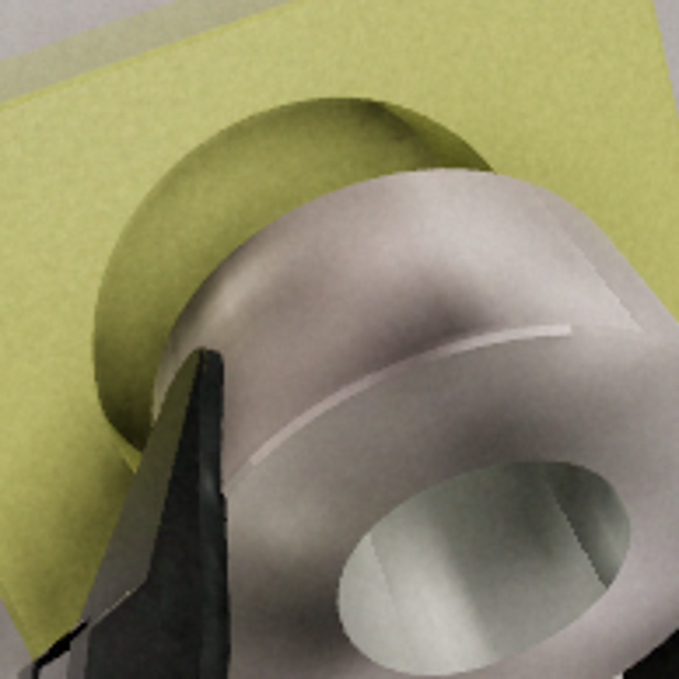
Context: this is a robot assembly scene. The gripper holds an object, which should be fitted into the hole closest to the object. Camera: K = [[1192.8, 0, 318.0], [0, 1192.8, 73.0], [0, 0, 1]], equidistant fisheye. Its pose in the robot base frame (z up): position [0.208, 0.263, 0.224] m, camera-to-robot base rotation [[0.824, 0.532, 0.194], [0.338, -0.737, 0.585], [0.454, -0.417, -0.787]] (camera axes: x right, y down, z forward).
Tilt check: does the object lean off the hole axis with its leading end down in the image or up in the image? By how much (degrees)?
16° up

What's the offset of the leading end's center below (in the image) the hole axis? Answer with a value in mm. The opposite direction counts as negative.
3.3

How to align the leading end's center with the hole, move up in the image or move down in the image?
up

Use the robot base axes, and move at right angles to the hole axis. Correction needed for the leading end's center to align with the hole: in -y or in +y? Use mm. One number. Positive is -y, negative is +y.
0.1

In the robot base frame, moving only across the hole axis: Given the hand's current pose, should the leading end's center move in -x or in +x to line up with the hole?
-x

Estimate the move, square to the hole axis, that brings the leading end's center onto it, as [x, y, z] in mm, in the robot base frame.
[-5.2, -0.1, 1.0]

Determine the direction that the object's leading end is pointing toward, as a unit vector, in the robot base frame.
[-0.20, 0.74, -0.65]

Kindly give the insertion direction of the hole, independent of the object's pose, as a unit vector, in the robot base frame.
[-0.17, 0.50, -0.85]

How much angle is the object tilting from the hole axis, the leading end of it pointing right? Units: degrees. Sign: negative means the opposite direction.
8

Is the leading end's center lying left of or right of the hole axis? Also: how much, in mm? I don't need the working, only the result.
4.2 mm right

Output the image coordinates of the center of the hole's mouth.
[328, 333]

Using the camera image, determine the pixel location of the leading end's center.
[405, 390]

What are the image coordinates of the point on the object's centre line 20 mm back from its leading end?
[452, 496]

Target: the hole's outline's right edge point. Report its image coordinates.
[535, 305]

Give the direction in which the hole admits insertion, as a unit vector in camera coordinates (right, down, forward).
[-0.36, -0.10, 0.93]

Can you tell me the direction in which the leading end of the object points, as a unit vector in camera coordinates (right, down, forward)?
[-0.21, -0.38, 0.90]

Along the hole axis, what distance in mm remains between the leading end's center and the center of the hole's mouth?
15.4 mm

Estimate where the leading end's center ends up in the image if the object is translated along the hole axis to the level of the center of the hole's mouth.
[357, 352]

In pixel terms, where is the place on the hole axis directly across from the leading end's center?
[374, 370]
